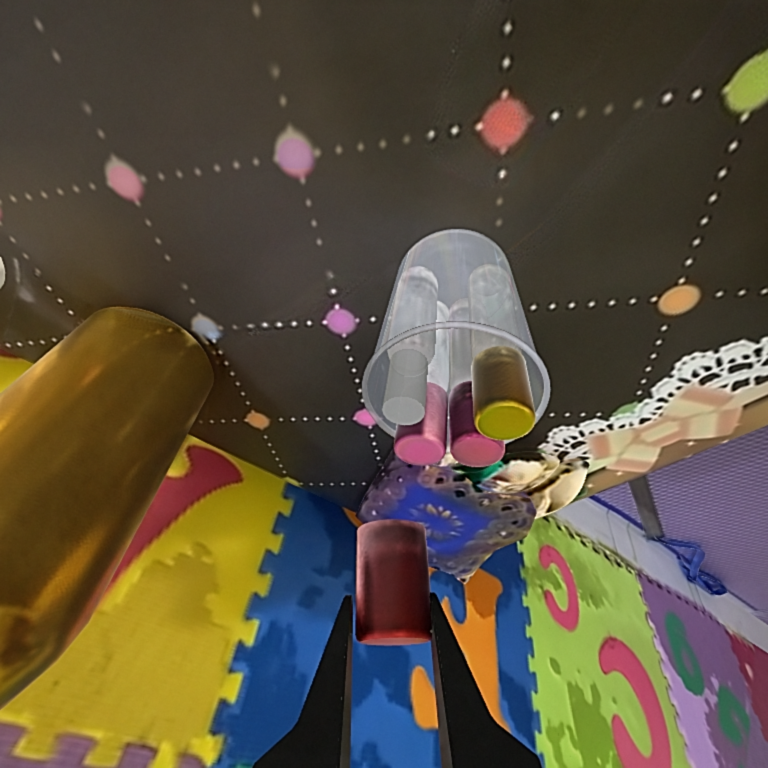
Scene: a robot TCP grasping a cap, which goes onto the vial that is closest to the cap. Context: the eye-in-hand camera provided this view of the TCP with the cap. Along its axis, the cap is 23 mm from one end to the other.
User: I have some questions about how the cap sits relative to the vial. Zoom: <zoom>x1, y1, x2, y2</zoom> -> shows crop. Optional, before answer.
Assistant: <zoom>210, 290, 590, 670</zoom>
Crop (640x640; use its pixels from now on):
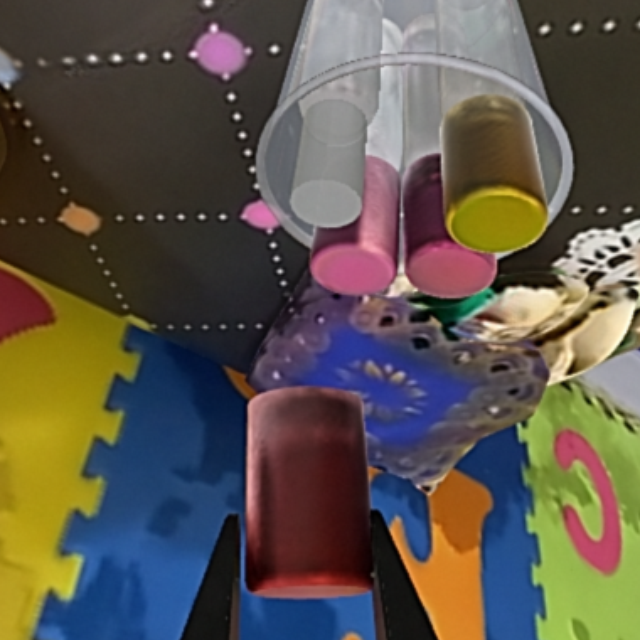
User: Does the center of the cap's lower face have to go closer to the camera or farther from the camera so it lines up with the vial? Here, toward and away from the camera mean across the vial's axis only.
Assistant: Closer
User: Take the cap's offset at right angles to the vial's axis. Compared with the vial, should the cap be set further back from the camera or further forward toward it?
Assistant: Further forward
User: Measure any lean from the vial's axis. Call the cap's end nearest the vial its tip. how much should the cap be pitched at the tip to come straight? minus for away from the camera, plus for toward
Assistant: -7°
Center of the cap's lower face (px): (305, 405)
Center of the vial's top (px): (325, 204)
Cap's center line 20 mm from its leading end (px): (310, 561)
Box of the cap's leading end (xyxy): [248, 385, 362, 423]
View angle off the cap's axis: 72°
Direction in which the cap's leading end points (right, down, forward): [-0.02, -0.79, 0.61]
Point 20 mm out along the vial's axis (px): (314, 301)
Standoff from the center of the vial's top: 33.5 mm
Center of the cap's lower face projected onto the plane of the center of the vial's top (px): (325, 228)
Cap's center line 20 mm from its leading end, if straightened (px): (288, 555)
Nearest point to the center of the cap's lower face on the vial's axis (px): (305, 383)
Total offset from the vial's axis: 6.6 mm
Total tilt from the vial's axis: 11°
